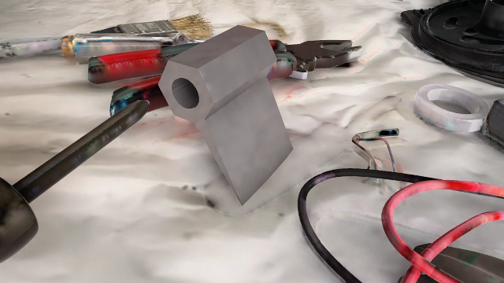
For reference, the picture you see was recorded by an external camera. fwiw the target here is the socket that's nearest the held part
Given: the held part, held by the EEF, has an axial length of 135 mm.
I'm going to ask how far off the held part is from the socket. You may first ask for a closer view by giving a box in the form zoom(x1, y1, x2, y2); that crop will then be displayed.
zoom(50, 10, 210, 170)
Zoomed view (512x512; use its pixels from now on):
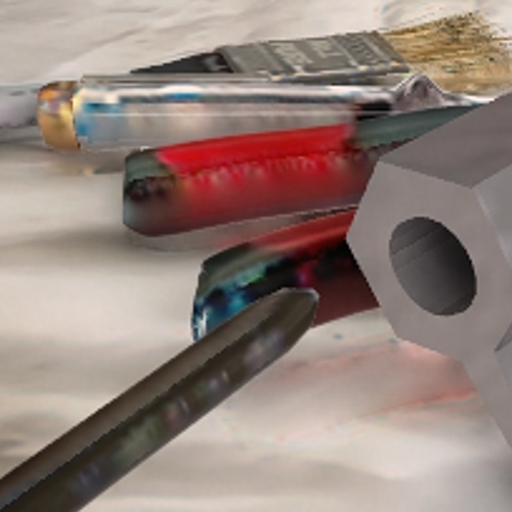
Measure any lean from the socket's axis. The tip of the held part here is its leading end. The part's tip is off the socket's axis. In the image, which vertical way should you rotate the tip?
Down
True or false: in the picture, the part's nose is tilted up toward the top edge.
True
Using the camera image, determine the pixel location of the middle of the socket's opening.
(432, 267)
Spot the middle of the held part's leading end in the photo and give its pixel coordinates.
(314, 295)
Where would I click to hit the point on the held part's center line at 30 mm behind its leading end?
(85, 460)
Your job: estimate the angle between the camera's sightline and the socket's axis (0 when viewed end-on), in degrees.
48.5 deg
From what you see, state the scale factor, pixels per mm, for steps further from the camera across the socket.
5.9
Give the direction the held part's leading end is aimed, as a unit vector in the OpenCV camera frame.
[0.49, -0.54, 0.68]
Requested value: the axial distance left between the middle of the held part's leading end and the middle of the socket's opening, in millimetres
16 mm
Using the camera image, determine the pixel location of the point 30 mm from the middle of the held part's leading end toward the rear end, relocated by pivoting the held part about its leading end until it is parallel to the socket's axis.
(70, 437)
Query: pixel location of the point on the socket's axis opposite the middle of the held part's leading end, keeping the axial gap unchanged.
(333, 328)
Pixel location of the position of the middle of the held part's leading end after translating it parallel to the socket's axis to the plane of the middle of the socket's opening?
(414, 237)
